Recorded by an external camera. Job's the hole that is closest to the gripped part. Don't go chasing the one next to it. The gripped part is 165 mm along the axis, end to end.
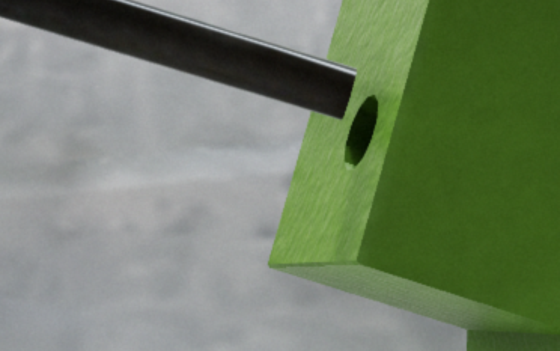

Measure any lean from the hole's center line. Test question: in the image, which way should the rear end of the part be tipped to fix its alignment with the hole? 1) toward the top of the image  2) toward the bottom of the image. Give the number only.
1
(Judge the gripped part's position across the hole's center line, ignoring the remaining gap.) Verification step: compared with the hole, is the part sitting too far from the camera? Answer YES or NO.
NO
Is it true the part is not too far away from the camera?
Yes
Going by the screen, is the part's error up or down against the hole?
The error is up on the screen.
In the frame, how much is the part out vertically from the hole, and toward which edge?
4 mm, toward the top edge
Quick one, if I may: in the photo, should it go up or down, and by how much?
Down, 4 mm
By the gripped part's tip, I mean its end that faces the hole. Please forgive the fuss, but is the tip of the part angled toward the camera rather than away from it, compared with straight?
Yes
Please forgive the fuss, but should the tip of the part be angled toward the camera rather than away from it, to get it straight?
No
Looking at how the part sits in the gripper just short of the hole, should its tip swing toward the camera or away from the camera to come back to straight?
Its tip should swing 12.7° away from the camera.
